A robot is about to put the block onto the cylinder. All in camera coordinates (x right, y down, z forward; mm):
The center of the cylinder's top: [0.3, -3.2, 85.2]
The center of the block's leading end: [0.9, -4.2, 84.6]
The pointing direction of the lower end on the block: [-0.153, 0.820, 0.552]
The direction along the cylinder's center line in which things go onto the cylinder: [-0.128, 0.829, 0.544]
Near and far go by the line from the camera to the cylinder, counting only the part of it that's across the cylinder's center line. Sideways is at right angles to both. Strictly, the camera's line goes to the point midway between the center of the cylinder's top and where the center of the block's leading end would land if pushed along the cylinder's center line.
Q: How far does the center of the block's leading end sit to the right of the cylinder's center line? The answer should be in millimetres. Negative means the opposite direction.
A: 0.4
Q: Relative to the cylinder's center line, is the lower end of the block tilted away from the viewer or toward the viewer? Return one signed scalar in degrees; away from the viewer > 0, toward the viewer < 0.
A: 1
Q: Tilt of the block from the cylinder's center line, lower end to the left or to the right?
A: left
